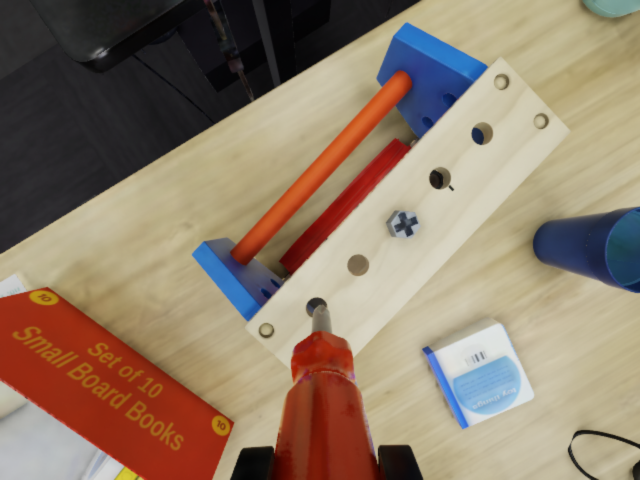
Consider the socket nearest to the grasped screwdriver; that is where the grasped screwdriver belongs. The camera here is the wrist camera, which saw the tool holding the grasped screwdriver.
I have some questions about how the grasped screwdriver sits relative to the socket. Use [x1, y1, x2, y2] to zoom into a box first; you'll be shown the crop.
[290, 260, 390, 360]
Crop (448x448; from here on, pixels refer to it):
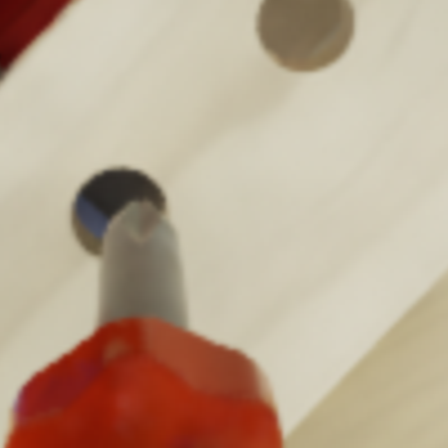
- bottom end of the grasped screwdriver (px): (139,214)
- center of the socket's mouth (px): (120,215)
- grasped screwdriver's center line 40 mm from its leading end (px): (144,370)
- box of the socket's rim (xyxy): [72, 168, 168, 262]
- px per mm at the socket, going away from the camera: 6.5
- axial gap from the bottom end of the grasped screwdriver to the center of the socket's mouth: 17.6 mm
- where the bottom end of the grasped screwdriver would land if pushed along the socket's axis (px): (135,176)
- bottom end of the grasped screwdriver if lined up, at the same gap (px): (122,258)

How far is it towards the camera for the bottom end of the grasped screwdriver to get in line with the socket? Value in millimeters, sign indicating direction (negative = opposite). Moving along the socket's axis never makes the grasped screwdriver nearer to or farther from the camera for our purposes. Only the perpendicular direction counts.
-5.9

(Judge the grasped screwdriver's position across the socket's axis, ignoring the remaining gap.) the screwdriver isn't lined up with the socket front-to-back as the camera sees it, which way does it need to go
back, away from the camera

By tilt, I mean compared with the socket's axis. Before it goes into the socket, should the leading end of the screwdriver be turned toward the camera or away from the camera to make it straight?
away

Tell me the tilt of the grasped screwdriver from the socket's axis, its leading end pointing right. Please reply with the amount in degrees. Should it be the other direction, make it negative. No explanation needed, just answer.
2

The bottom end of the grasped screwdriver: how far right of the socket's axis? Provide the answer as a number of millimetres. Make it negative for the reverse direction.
2.8
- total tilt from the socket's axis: 4°
